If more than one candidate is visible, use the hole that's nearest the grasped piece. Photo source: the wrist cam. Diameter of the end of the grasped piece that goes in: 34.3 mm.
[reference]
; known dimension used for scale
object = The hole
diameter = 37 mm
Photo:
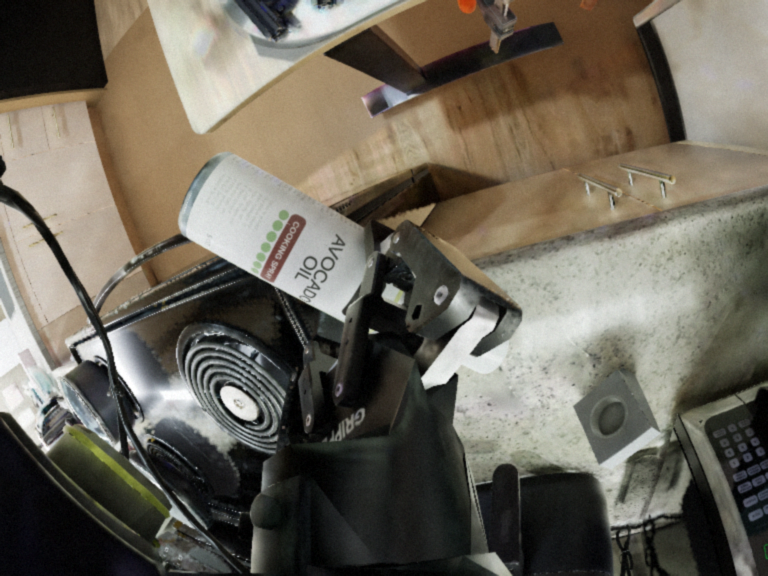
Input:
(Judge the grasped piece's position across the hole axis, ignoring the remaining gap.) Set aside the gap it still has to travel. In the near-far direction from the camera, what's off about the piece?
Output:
It's too far from the camera.
